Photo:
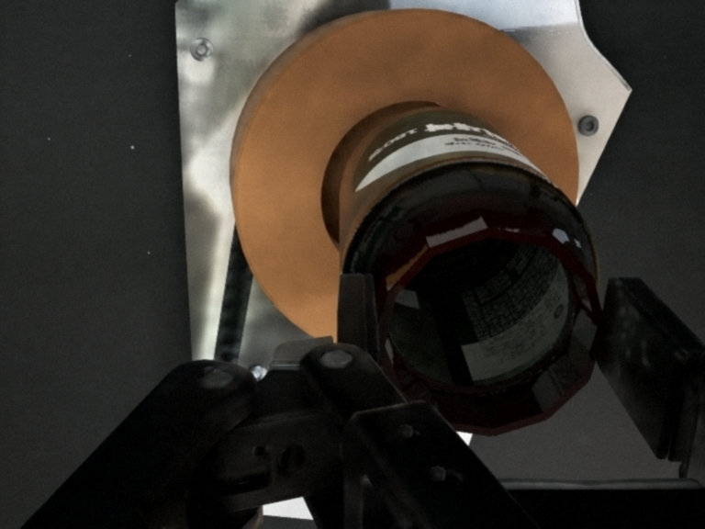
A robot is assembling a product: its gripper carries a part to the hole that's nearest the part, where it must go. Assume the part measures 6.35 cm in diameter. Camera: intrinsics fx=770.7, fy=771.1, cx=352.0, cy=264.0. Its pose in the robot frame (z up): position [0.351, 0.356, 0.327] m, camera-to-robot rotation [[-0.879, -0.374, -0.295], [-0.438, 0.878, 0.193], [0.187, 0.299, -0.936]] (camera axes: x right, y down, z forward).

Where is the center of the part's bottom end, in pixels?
(430, 196)

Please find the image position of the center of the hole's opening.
(413, 195)

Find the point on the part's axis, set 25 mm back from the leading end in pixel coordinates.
(439, 216)

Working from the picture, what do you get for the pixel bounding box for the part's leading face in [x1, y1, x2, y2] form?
[343, 108, 516, 276]

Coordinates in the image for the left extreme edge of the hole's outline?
(320, 199)

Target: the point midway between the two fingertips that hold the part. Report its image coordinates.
(483, 312)

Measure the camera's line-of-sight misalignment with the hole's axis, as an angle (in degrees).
20

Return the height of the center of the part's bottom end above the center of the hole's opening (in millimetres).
10.0

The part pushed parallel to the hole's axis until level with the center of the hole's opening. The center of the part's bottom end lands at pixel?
(422, 190)

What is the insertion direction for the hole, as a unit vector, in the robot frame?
[0.00, 0.00, -1.00]

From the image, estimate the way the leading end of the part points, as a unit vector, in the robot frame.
[-0.13, -0.12, -0.98]

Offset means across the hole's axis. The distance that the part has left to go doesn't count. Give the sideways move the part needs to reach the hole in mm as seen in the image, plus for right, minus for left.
-3.3 mm

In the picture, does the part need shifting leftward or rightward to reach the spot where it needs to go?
It needs shifting leftward.

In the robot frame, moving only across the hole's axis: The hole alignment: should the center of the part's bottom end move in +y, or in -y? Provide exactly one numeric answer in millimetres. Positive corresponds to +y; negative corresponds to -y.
3.3

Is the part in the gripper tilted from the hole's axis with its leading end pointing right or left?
right

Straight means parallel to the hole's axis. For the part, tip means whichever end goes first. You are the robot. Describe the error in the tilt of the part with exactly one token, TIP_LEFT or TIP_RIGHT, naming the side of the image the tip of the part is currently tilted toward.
TIP_RIGHT

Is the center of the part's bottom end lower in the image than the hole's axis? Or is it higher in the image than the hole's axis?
higher

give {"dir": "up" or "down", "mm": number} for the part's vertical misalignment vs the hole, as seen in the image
{"dir": "up", "mm": 2.0}

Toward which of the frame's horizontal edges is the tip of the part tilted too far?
Toward the top edge

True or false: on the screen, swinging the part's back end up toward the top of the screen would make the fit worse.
False

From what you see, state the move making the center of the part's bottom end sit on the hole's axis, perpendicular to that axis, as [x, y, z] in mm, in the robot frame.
[2.1, 3.3, 0.0]
